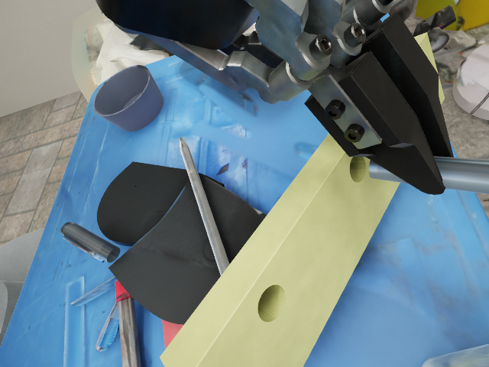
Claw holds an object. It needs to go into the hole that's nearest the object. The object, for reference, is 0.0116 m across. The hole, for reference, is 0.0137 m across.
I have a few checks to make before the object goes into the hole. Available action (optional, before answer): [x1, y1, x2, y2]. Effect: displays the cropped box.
[279, 50, 489, 260]
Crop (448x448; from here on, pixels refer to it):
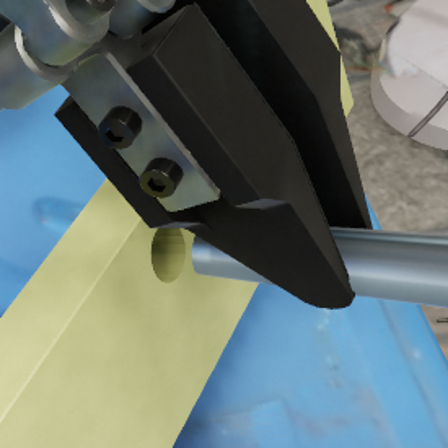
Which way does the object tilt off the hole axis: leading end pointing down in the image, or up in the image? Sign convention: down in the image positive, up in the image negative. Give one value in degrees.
-7
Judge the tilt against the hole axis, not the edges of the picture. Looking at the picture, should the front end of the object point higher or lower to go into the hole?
lower
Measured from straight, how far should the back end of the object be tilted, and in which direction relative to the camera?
6°, toward the camera
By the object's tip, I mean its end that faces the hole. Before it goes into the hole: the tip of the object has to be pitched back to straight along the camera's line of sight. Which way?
Away from the lens
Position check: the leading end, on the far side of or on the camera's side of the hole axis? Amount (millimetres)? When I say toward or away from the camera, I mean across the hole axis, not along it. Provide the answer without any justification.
4 mm to the camera's side
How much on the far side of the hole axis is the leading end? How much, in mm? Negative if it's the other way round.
-4
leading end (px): [204, 247]
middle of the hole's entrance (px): [168, 252]
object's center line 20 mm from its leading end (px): [317, 258]
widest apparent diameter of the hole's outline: 60 px
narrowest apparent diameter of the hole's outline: 34 px
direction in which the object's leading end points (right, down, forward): [-0.65, -0.15, 0.75]
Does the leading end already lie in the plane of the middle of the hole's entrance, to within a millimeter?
no
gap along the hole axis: 10 mm
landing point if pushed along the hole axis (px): [158, 247]
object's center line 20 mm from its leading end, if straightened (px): [315, 245]
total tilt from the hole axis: 9 degrees
